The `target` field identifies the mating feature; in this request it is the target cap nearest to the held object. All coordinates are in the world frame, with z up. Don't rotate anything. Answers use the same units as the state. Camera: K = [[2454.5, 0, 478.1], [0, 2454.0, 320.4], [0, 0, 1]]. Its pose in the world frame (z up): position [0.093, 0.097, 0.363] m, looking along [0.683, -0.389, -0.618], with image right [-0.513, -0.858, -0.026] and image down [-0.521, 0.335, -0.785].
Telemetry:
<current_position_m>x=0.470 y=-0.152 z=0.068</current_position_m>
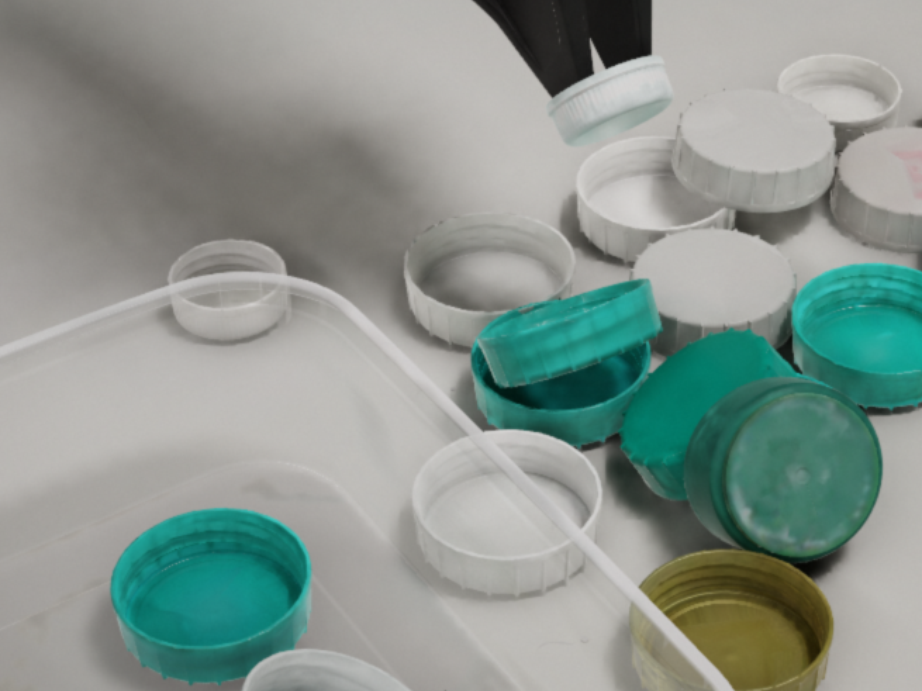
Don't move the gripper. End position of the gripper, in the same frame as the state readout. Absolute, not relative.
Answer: x=0.470 y=-0.152 z=0.068
